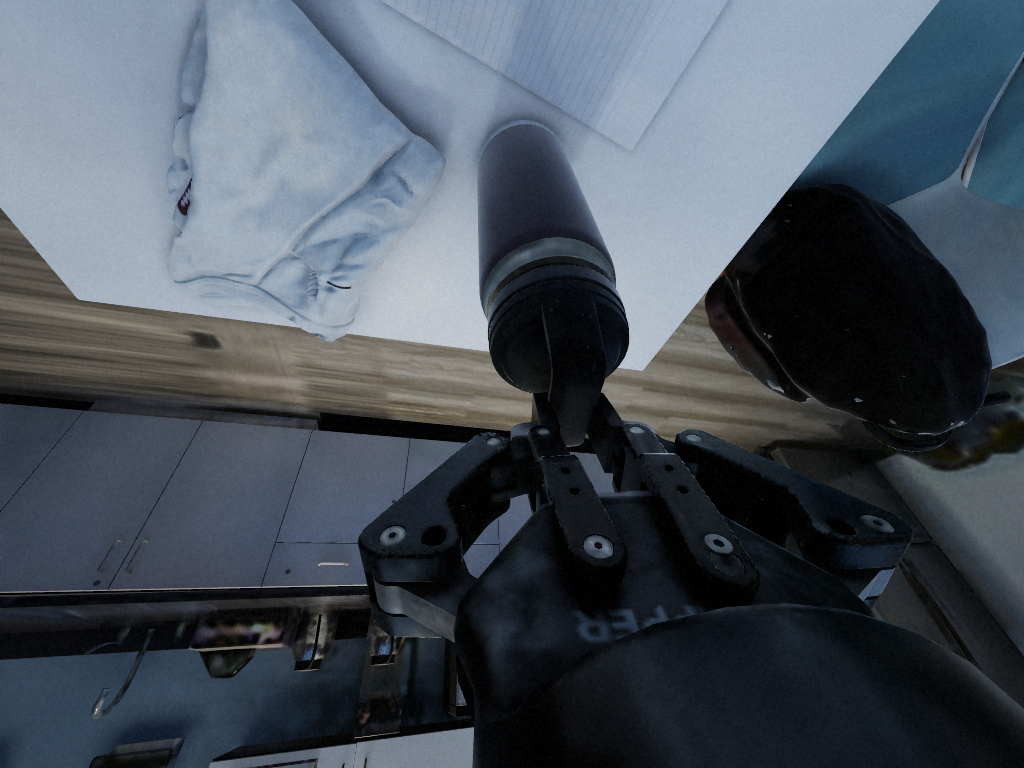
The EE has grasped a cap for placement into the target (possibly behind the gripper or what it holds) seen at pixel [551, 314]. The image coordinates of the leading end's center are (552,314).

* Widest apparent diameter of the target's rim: 119 px
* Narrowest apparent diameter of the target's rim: 89 px
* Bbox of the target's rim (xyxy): [493, 262, 610, 354]
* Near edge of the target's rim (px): (541,264)
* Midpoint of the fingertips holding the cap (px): (565,410)
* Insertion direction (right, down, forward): [-0.07, -0.78, 0.62]
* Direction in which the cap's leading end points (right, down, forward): [-0.04, -0.78, 0.63]
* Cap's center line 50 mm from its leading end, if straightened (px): (566,379)
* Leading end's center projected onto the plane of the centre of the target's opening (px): (552,312)
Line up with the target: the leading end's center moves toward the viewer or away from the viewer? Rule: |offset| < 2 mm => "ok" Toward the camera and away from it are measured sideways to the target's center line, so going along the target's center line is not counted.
ok
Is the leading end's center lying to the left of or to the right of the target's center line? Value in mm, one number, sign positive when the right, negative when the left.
1
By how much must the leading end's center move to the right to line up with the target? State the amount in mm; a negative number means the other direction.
-1
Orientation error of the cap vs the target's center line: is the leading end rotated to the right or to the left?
Right
